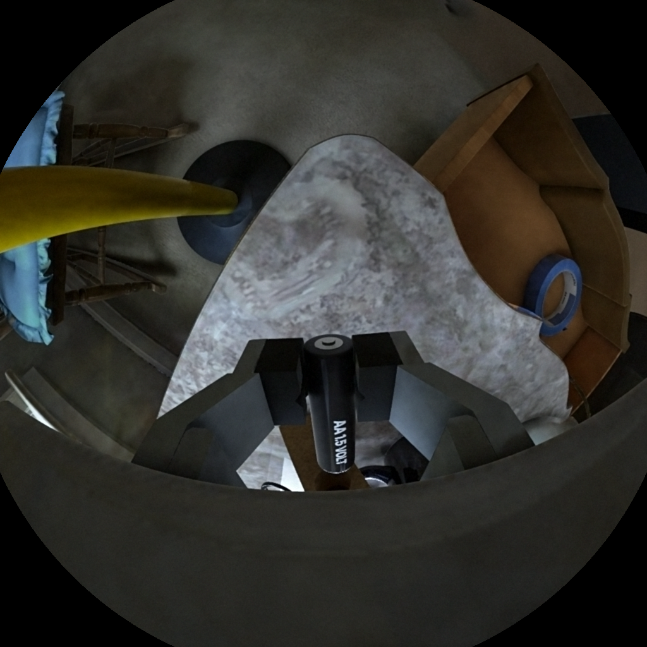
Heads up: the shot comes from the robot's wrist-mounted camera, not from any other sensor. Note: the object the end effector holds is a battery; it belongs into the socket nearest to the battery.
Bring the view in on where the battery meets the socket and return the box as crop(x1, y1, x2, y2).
crop(250, 320, 520, 590)
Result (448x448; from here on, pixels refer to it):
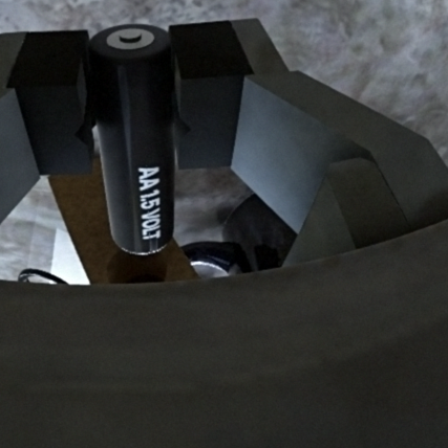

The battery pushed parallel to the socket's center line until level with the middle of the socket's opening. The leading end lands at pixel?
(154, 282)

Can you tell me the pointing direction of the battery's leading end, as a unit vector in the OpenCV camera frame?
[0.07, 0.93, 0.35]

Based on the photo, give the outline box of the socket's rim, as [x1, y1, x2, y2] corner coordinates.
[106, 245, 167, 295]

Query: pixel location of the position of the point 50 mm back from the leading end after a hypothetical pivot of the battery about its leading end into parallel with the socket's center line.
(103, 52)

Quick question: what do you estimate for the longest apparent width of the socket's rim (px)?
61 px

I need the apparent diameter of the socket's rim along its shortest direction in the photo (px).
50 px

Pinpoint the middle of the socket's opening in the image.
(136, 269)

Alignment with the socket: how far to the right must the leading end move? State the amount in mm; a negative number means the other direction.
-4.0

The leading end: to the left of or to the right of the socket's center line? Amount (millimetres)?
right, 4.0 mm

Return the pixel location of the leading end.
(142, 231)

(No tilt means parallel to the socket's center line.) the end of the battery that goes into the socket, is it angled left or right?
left

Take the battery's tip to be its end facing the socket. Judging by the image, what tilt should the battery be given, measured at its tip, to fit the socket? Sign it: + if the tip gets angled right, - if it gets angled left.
5.6°

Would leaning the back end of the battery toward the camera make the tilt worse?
No

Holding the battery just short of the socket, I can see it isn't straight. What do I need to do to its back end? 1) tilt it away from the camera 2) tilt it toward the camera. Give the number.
2

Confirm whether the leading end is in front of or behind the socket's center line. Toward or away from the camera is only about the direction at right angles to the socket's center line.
in front

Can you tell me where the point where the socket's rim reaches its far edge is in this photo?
(130, 245)
